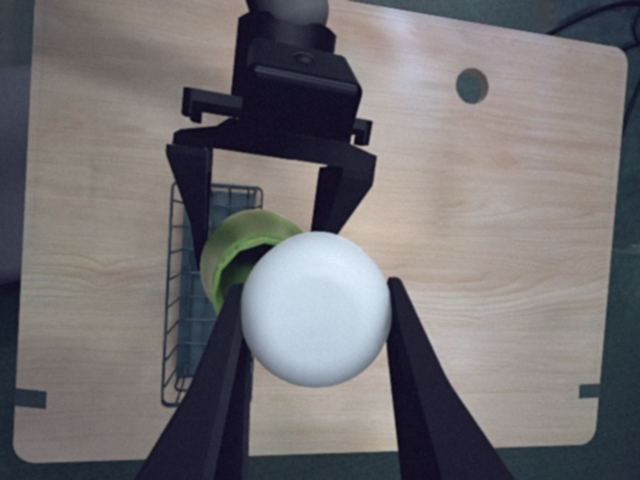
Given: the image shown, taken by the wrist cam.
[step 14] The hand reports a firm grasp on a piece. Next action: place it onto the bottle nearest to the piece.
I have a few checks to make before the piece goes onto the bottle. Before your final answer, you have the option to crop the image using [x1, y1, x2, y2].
[120, 90, 460, 430]
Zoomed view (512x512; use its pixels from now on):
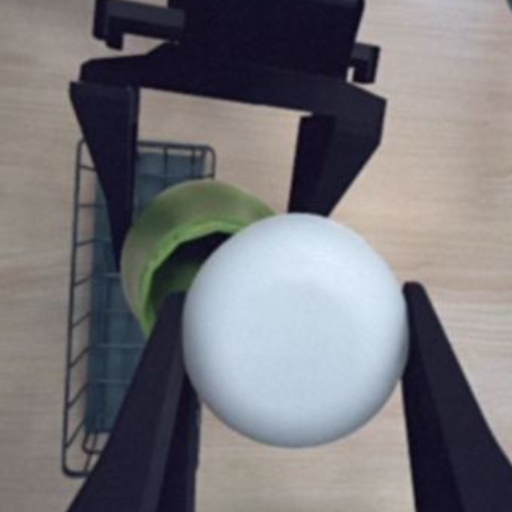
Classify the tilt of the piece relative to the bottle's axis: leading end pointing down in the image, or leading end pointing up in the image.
up
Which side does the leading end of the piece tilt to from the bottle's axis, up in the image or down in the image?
up
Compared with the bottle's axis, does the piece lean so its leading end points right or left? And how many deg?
10° right
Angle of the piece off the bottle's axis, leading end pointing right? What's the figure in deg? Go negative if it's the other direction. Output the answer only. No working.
10
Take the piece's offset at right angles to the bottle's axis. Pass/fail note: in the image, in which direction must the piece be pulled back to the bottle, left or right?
Left
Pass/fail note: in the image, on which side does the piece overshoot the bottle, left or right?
Right
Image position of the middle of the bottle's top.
[221, 306]
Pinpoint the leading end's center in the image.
[296, 311]
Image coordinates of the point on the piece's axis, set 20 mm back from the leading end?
[296, 334]
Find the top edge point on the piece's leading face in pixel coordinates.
[296, 213]
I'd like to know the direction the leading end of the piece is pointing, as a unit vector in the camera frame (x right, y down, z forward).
[-0.01, -0.08, 1.00]
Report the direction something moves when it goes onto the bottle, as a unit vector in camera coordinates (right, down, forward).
[-0.18, -0.04, 0.98]
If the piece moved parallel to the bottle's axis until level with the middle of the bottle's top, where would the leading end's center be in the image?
[289, 305]
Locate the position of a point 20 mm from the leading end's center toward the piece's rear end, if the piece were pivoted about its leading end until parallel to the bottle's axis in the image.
[314, 330]
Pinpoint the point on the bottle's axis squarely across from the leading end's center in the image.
[223, 313]
